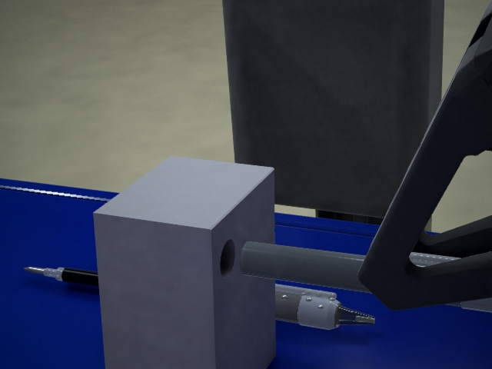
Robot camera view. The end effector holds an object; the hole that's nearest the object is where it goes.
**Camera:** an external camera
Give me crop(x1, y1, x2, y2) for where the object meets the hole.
crop(170, 179, 360, 369)
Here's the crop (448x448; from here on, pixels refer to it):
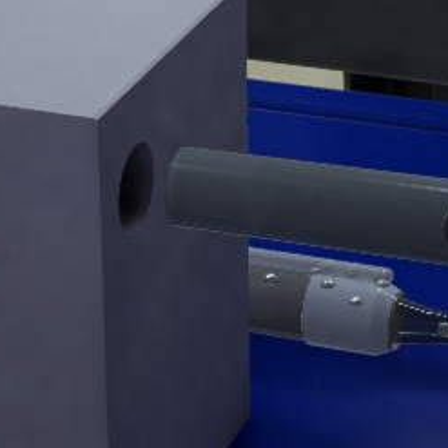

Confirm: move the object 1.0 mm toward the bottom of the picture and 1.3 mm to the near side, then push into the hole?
No. That move goes the wrong way. Shift the object 1.0 mm toward the bottom of the picture and 1.3 mm to the far side. Then push it straight in.
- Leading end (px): (179, 186)
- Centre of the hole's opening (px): (136, 187)
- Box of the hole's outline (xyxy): [118, 141, 154, 234]
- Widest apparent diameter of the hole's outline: 93 px
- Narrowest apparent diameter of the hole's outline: 33 px
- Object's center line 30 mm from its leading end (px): (412, 217)
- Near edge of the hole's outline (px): (119, 185)
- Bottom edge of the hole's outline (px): (129, 234)
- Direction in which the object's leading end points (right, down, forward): [-0.94, -0.10, 0.34]
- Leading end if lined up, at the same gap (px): (181, 194)
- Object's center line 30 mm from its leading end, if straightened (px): (411, 221)
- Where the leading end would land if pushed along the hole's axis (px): (134, 179)
